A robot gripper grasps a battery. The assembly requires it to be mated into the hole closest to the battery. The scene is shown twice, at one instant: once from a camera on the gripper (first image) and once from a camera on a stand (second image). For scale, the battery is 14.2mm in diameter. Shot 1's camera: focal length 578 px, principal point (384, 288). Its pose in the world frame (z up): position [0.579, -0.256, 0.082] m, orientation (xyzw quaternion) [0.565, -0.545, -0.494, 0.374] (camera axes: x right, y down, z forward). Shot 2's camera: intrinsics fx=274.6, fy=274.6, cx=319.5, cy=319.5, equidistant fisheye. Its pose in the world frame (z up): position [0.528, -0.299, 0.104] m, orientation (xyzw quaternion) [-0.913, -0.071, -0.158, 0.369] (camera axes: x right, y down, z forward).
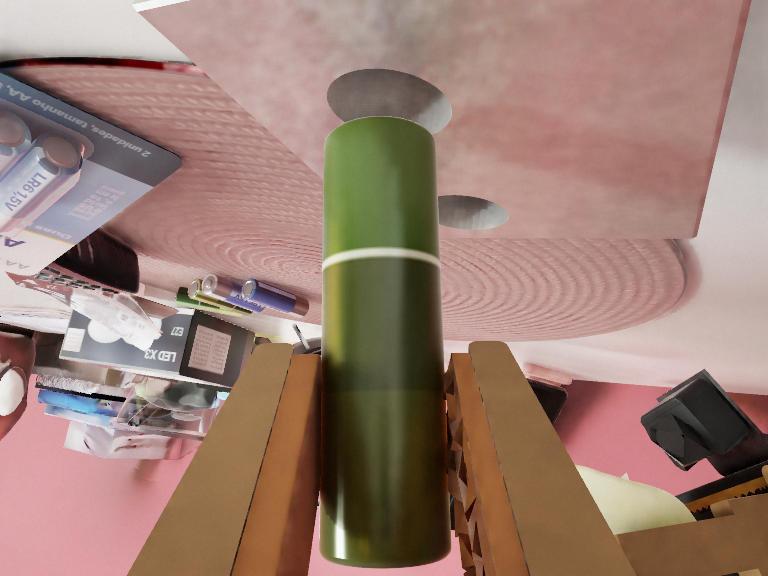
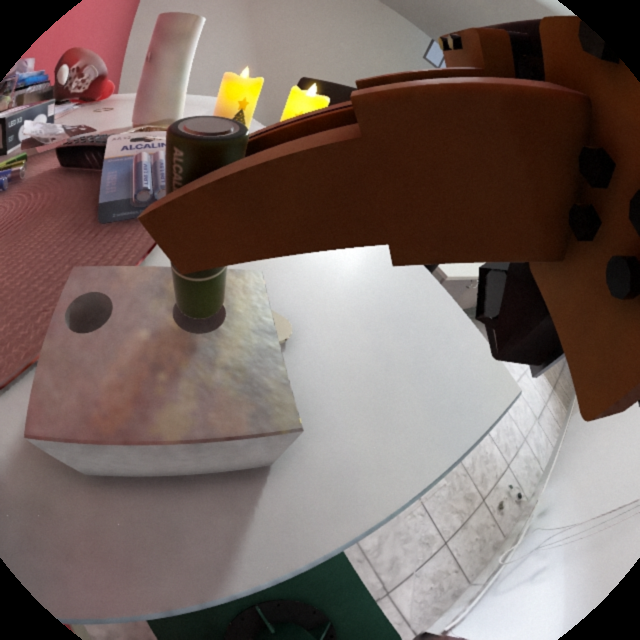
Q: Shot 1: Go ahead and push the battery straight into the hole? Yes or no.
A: No. Swing the battery's back end 9° to the left, pivoting on its leading end. Then slide it straight in.
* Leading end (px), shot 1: (379, 132)
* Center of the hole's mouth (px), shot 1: (389, 107)
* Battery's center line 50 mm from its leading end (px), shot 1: (385, 555)
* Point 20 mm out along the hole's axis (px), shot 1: (364, 254)
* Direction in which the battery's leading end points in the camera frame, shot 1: [-0.01, -0.97, 0.24]
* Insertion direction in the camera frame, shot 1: [0.15, -0.96, 0.23]
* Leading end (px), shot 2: (200, 301)
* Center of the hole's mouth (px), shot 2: (199, 311)
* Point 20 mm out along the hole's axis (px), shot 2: (202, 257)
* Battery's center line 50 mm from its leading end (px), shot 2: (208, 125)
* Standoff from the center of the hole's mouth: 3.7 mm
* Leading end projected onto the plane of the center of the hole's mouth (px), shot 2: (199, 310)
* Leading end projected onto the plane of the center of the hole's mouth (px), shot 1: (384, 107)
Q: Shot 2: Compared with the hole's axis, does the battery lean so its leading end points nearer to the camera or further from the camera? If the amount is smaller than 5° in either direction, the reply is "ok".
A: Further
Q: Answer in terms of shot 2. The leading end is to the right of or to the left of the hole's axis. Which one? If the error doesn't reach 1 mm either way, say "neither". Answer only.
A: neither
